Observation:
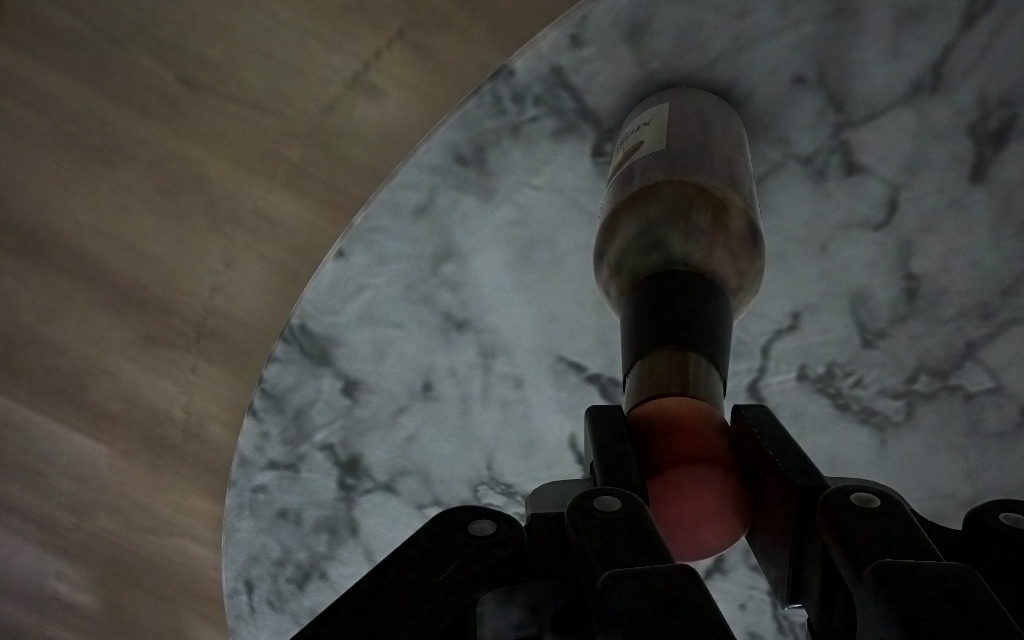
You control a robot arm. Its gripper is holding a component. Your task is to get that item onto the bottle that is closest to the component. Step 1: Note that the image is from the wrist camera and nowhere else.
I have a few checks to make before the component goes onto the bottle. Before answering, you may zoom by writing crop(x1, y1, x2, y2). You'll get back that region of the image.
crop(590, 370, 780, 560)
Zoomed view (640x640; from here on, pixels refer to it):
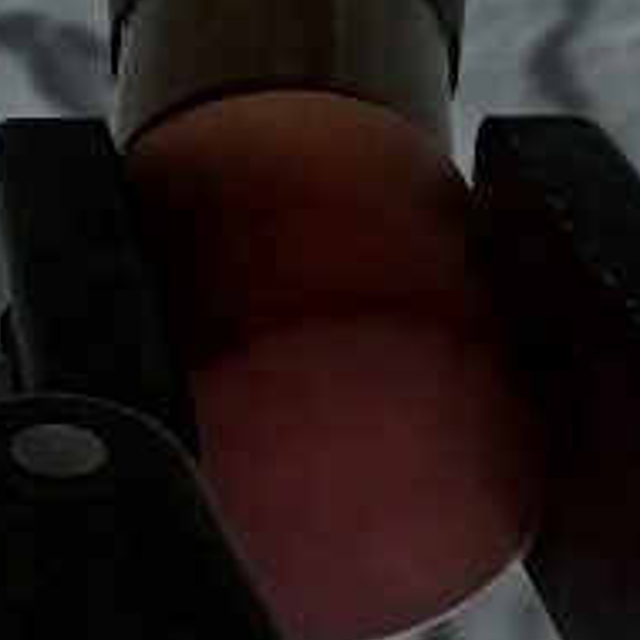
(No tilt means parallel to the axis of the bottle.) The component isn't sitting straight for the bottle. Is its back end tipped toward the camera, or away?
Toward
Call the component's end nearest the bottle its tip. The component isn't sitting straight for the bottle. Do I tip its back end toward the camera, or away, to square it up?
Away
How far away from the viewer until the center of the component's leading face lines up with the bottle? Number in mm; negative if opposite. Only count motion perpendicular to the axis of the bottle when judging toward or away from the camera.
0.1
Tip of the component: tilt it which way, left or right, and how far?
10° to the right
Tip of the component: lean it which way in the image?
Right
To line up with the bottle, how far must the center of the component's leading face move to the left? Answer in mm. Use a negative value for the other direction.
-0.4
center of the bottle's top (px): (277, 221)
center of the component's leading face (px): (270, 264)
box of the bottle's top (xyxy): [102, 79, 456, 355]
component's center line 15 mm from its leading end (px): (314, 430)
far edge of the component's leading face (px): (266, 429)
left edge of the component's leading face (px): (58, 274)
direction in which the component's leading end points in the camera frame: [0.01, -0.47, 0.88]
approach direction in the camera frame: [0.18, -0.51, 0.84]
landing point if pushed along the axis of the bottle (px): (272, 219)
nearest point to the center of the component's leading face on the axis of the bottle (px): (276, 266)
